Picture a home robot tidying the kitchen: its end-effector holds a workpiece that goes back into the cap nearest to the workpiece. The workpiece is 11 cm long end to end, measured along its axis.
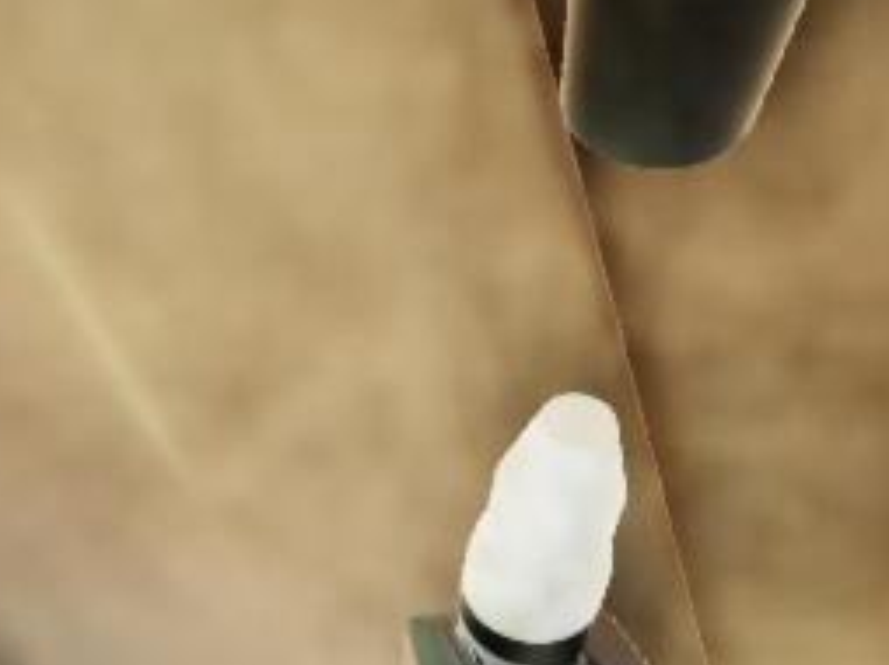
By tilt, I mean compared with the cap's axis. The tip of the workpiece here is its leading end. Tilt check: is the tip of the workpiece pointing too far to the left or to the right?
right

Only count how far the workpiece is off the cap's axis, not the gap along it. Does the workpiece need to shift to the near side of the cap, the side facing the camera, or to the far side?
far

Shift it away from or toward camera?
Away
